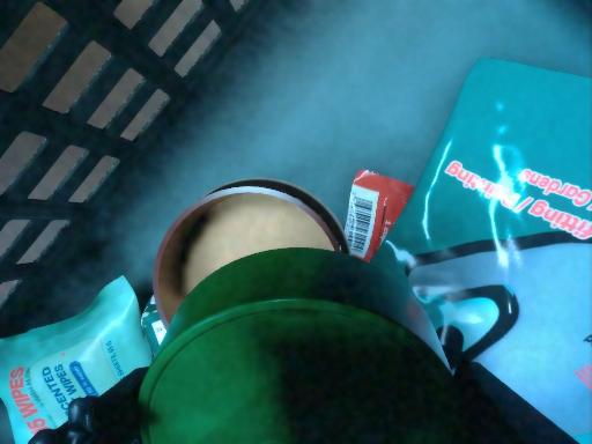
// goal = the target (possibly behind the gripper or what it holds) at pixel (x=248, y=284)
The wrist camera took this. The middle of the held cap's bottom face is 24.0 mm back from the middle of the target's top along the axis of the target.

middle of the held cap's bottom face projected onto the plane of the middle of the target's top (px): x=303, y=339
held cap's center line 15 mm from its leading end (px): x=299, y=420
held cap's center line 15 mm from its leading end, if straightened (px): x=298, y=400
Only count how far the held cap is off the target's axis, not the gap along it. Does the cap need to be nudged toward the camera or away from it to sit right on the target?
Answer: Toward it
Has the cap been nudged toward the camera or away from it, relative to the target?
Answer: Away from it
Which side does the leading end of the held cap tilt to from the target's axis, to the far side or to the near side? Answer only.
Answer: near side
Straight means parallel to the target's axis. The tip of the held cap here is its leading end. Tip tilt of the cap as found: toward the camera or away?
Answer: As found, the tip is tilted 16.8° toward the camera.
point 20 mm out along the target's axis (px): x=236, y=300
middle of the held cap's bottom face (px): x=301, y=371
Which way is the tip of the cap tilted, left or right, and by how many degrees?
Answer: Left, 6.3 degrees
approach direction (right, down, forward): [0.05, -0.06, 1.00]
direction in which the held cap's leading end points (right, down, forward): [0.04, -0.36, 0.93]
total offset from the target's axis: 23.4 mm
